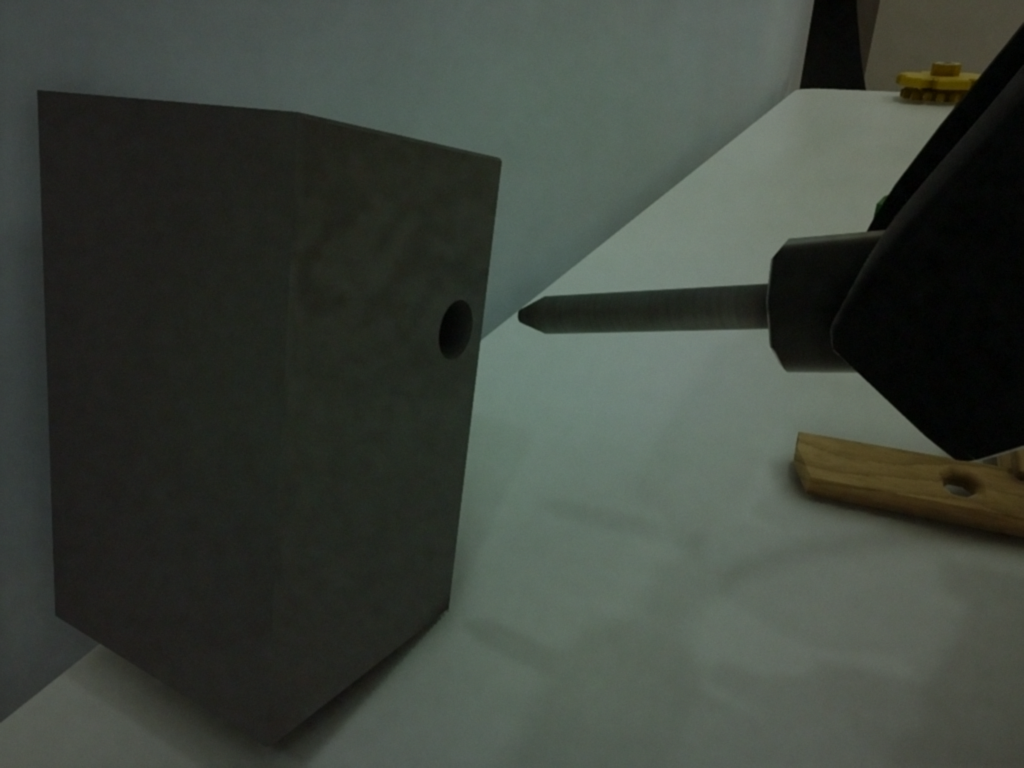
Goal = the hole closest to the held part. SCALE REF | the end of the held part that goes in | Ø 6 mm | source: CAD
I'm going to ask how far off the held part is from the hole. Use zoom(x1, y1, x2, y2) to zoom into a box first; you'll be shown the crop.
zoom(400, 180, 740, 520)
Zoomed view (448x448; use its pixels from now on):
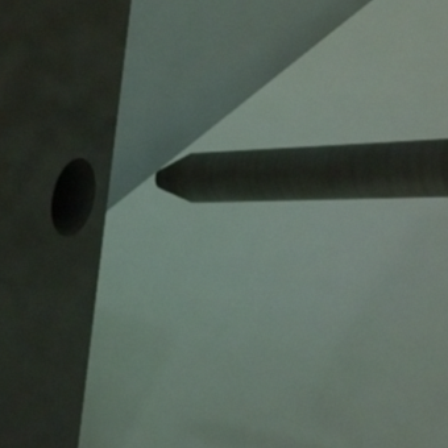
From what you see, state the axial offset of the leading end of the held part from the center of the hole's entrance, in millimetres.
12.2
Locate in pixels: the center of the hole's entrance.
(74, 197)
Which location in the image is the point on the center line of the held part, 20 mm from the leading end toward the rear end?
(311, 173)
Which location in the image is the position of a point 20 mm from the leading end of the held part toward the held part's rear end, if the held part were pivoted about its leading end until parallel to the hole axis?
(313, 212)
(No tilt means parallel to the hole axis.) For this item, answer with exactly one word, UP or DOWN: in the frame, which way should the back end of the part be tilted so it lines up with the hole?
DOWN
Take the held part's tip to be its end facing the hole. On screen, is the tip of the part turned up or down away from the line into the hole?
down
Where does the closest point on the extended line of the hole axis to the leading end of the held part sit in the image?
(156, 216)
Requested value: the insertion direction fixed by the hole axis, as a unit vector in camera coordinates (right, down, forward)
[-0.87, -0.23, 0.44]
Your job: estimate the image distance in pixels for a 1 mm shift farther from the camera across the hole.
4.0
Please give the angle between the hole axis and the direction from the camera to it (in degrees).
58.7
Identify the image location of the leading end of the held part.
(157, 179)
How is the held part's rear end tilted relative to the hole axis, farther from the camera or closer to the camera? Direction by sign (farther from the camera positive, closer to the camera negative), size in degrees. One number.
-6.4
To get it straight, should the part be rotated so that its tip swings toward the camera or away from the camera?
Toward the camera
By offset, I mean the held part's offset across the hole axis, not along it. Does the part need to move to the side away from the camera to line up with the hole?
Yes
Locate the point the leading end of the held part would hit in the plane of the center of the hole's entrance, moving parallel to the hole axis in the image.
(74, 161)
